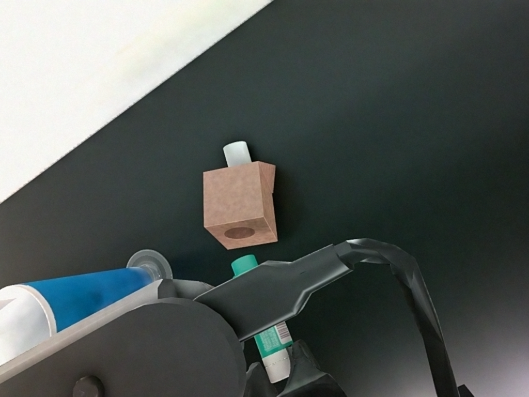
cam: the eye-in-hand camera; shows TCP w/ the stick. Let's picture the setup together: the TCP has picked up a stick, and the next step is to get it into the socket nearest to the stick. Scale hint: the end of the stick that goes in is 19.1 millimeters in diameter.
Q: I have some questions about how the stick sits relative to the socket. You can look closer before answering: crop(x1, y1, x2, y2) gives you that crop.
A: crop(120, 137, 380, 397)
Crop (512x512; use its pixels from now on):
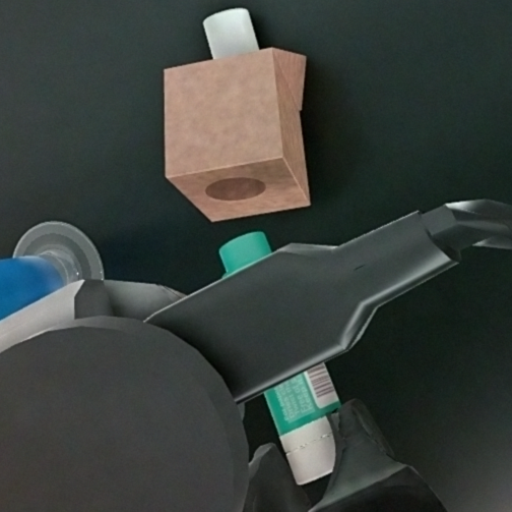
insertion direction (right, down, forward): [-0.10, -0.88, 0.46]
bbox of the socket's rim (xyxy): [205, 177, 266, 200]
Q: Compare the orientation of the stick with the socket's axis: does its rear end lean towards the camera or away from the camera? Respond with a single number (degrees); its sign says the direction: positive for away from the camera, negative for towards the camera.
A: 1
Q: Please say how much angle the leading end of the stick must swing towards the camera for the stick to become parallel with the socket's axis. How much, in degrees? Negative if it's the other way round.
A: -1
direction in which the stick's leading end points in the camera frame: [-0.38, -0.83, 0.40]
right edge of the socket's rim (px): (266, 187)
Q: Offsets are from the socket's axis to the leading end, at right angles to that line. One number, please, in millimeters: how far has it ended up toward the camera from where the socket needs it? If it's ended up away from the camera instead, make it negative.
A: +15.2 mm
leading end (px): (241, 242)
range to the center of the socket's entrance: 23.1 cm
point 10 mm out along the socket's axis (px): (237, 216)
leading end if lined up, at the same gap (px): (240, 256)
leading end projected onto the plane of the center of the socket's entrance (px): (237, 172)
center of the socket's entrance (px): (235, 189)
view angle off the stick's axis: 75°
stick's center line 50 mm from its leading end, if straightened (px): (253, 416)
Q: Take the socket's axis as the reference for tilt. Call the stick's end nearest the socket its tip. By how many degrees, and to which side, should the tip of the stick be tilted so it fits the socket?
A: 17° to the right
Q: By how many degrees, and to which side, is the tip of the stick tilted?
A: 17° to the left
